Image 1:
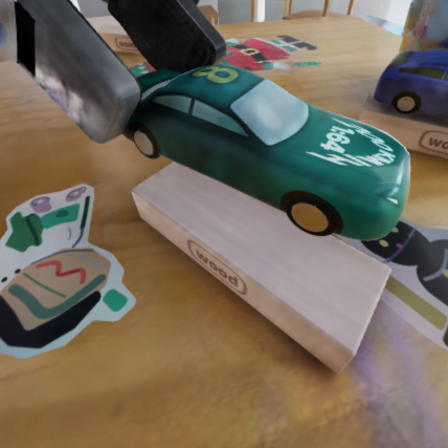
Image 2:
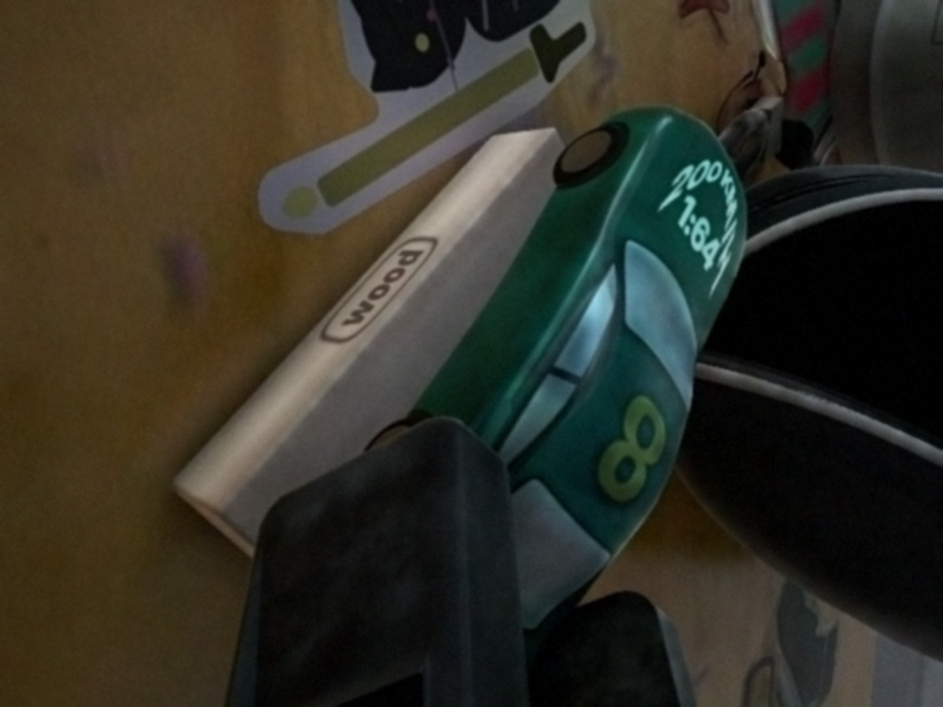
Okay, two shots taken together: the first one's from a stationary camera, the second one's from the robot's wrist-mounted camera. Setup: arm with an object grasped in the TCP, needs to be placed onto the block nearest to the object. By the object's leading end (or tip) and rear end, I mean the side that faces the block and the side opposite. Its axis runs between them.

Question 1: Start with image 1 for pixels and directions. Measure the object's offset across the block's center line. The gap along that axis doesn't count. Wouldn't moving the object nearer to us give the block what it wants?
Yes

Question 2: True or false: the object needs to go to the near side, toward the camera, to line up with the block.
True

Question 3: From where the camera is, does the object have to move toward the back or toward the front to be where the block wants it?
front

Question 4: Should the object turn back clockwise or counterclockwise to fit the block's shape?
clockwise

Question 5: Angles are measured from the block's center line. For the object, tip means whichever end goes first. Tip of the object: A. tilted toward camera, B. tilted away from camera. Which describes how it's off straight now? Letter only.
A

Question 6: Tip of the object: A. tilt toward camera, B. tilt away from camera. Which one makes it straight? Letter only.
B
